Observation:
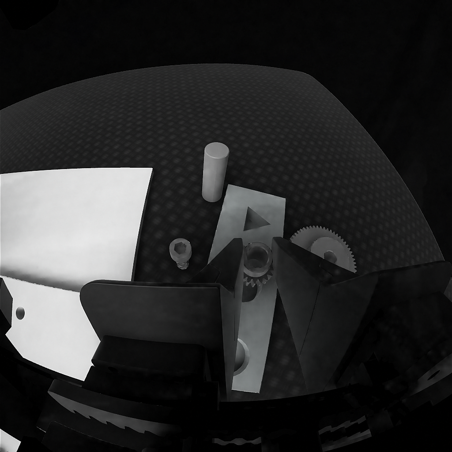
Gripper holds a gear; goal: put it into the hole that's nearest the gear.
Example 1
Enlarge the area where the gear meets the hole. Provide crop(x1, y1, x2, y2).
crop(210, 220, 320, 330)
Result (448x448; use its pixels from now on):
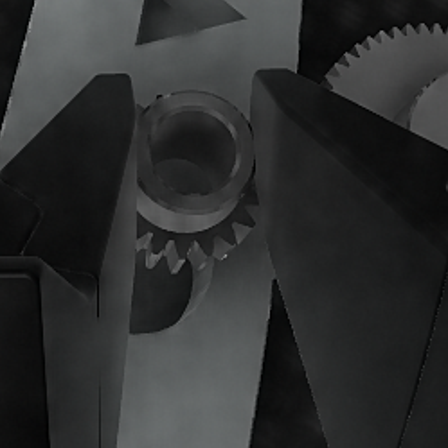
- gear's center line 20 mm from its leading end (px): (193, 151)
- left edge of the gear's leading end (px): (94, 194)

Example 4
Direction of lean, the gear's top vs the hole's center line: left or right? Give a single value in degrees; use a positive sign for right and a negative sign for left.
-7

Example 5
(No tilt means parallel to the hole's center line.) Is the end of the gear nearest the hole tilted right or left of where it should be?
right
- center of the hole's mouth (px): (134, 254)
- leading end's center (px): (176, 193)

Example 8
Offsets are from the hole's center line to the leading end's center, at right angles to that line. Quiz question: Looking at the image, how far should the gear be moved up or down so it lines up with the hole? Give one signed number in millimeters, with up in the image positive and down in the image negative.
-6.2 mm

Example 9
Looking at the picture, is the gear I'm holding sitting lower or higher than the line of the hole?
higher

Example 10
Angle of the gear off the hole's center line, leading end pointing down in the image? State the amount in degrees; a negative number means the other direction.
-4
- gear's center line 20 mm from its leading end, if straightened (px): (213, 140)
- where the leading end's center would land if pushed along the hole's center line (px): (160, 215)
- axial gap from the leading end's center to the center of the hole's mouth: 10.2 mm
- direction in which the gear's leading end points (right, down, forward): [0.01, 0.42, 0.91]
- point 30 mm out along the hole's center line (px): (183, 189)
